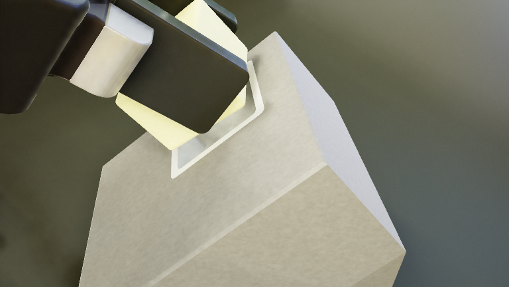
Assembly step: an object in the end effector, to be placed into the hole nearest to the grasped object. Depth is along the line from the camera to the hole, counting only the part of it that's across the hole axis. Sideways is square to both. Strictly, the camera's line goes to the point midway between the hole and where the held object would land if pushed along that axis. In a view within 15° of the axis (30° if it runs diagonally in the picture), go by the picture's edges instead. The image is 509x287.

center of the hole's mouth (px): (213, 116)
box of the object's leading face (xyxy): [170, 48, 249, 153]
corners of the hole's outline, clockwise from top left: (177, 120), (246, 66), (256, 111), (177, 170)
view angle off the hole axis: 66.6 degrees
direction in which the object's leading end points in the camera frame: [0.62, 0.59, 0.52]
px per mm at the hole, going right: 3.4
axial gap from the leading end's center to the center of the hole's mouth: 4.5 mm
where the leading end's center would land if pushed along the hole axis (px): (221, 109)
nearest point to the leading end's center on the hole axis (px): (203, 106)
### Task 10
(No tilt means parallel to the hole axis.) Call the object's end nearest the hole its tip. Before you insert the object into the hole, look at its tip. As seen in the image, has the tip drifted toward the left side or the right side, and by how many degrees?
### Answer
The right side, 1.6 degrees
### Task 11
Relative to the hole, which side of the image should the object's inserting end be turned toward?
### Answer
Left
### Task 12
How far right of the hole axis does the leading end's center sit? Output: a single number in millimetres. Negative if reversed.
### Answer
2.9
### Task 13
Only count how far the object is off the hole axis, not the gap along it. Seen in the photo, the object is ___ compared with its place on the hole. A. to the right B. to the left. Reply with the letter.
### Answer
A
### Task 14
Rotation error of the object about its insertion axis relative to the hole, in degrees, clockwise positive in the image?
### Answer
+11.5
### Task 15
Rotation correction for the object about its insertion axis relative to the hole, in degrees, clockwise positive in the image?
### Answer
-11.5
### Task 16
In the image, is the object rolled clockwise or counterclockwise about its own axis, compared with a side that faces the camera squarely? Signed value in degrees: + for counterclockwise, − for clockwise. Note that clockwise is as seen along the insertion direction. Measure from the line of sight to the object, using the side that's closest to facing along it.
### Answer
-28.9
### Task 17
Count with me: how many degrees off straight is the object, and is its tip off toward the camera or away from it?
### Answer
3.0 degrees, away from the camera.
